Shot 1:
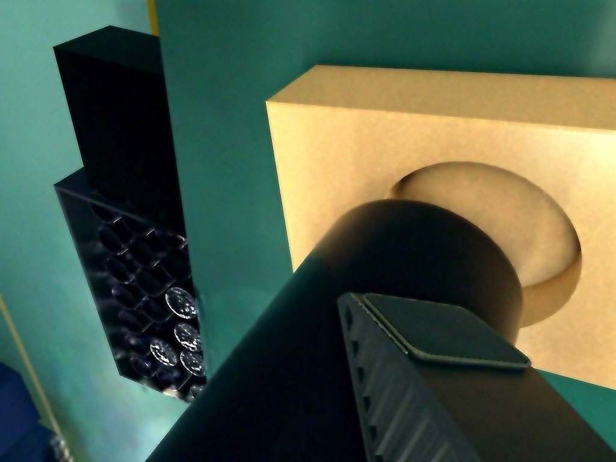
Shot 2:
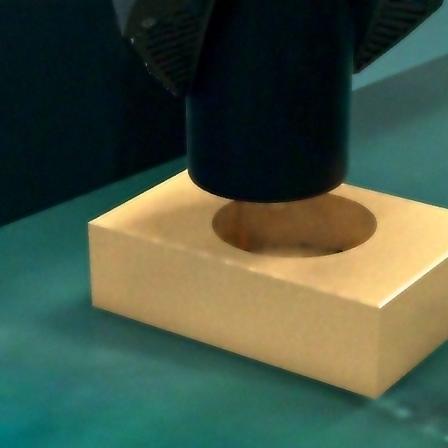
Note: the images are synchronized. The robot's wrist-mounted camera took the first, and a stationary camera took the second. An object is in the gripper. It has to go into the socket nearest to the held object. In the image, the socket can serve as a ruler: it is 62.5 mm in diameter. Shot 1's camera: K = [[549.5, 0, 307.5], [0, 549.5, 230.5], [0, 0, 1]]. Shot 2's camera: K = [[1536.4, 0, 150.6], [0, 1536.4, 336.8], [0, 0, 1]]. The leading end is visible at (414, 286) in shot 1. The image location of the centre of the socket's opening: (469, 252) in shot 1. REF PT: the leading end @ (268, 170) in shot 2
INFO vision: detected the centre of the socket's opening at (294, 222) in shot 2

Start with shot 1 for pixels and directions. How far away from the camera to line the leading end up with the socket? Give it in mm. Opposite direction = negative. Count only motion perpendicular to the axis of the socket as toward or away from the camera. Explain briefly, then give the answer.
Shot 1: leading end at (414, 286), socket at (469, 252)
Shot 2: leading end at (268, 170), socket at (294, 222)
Let g be the gap along the axis, d the offset away from shot 1's camera, and s the offset to the right in shot 1
s ≈ -9.9 mm
In shot 1 it looks 15.4 mm out along the axis: 0.62 g + 0.79 d + 0.04 s = 15.4
In shot 2 it looks 19.4 mm out along the axis: 0.91 g - 0.26 d - 0.32 s = 19.4
Solving: g = 19.2 mm, d = 4.9 mm
Answer: -4.9
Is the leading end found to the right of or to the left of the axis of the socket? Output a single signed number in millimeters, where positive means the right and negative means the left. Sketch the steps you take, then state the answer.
Leading end at (414, 286), socket at (469, 252)
Gap along the axis ≈ 19.2 mm
Pushed straight in, it lands at (434, 250)
Its miss has a component of 32.7 px to the left
Scale that way ≈ 3.29 px/mm
Offset = 32.7 / 3.29 = 9.9 mm
Answer: -9.9
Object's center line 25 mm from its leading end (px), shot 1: (384, 345)
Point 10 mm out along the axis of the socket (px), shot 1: (460, 271)
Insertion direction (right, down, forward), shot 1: [0.46, -0.54, 0.71]
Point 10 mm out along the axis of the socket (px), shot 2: (294, 198)
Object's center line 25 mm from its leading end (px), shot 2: (268, 108)
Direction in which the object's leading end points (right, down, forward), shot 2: [0.03, 0.87, 0.48]
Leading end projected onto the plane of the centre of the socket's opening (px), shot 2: (267, 217)
